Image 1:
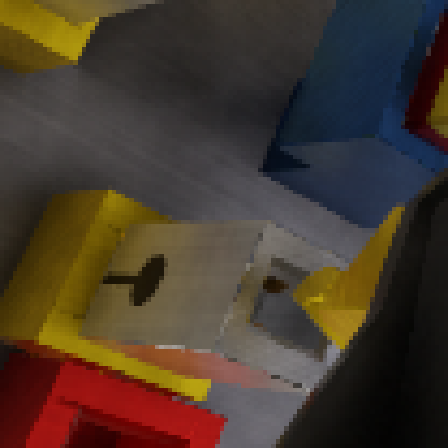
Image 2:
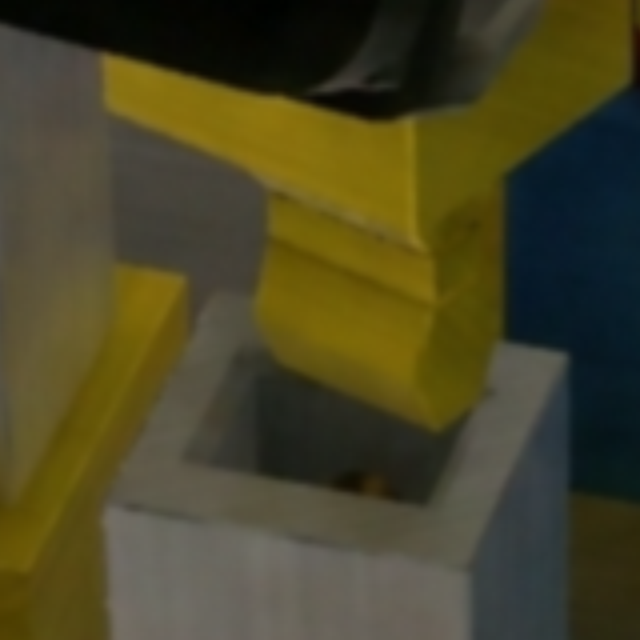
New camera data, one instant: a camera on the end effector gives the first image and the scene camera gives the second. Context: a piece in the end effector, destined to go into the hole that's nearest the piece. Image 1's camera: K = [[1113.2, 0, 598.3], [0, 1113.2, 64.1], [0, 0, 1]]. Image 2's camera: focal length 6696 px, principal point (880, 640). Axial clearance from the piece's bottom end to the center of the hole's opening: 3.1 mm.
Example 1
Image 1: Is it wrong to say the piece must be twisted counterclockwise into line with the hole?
No
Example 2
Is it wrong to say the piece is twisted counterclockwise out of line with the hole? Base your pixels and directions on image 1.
Yes
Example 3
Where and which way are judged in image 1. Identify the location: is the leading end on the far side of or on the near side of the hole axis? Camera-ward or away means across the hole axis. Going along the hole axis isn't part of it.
far side
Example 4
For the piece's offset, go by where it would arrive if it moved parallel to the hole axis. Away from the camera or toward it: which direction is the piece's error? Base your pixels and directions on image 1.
Away from the camera.
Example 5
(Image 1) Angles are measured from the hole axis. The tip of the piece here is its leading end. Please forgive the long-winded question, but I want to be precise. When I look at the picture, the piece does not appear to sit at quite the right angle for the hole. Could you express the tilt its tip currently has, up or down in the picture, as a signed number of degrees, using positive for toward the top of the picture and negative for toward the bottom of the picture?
-3°
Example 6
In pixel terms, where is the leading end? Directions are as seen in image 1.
(322, 311)
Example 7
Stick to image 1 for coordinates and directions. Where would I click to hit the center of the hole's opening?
(297, 309)
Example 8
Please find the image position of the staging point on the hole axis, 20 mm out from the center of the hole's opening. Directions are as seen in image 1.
(378, 314)
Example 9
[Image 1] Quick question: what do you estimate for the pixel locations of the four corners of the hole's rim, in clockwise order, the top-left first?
(273, 260), (344, 294), (321, 357), (247, 326)
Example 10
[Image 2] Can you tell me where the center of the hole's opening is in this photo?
(338, 425)
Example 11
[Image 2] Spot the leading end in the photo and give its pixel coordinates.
(378, 383)
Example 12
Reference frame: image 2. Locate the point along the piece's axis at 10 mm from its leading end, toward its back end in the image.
(374, 239)
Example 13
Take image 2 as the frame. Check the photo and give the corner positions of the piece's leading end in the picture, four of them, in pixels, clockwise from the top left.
(268, 369), (327, 326), (489, 397), (431, 441)
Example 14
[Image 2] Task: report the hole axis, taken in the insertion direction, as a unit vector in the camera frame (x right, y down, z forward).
[-0.04, 0.76, 0.65]
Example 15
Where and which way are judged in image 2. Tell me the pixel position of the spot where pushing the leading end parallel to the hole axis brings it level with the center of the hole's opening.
(379, 425)
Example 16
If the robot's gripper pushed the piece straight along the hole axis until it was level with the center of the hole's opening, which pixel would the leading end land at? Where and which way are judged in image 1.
(310, 310)
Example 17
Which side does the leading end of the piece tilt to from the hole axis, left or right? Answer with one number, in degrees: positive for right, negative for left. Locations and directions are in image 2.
1
